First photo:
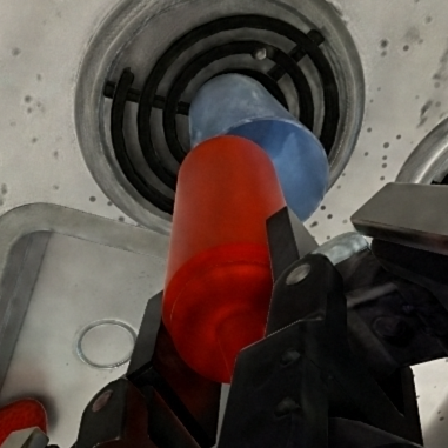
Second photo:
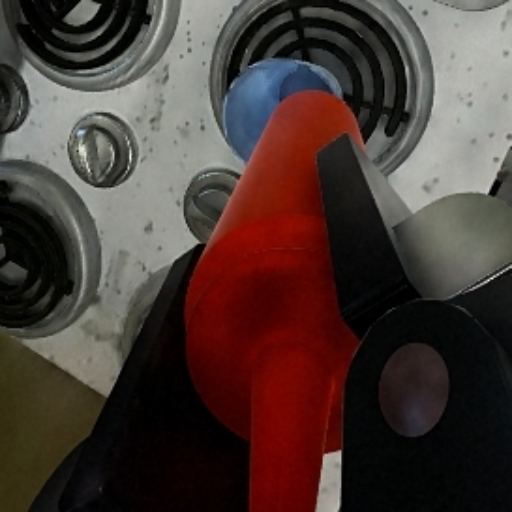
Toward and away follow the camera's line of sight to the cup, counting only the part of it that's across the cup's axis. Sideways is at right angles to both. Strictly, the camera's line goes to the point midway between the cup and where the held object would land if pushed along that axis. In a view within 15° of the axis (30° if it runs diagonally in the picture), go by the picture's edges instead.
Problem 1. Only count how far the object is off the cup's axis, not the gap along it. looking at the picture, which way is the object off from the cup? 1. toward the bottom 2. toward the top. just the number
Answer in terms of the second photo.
1
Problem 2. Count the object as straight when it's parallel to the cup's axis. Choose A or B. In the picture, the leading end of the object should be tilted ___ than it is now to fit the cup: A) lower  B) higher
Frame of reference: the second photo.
A
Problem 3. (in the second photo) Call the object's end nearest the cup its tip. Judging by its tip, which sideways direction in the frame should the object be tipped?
Right
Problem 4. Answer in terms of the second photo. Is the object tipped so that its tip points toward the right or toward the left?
Its tip points toward the left.
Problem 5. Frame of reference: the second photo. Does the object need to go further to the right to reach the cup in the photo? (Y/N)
N
